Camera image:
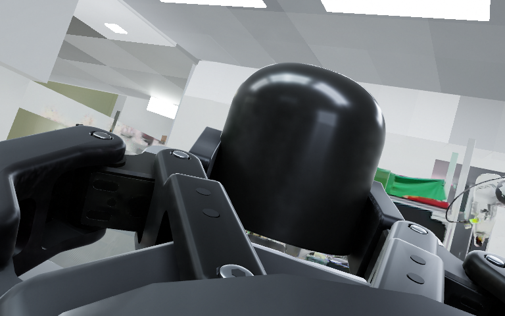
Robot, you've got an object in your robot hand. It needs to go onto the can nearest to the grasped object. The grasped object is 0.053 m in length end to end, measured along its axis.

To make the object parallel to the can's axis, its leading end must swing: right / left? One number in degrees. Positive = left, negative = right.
-0.8
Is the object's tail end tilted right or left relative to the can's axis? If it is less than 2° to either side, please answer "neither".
neither
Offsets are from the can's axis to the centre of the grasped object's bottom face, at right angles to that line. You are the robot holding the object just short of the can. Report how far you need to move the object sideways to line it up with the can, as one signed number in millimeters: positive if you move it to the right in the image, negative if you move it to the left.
-3 mm
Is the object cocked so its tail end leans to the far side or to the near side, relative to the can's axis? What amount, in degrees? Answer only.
Near side, 7.7°
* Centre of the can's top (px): [262, 238]
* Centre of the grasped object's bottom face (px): [273, 226]
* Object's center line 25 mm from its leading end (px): [296, 154]
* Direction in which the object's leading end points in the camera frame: [-0.30, 0.95, 0.01]
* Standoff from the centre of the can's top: 5 mm
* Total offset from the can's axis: 4 mm
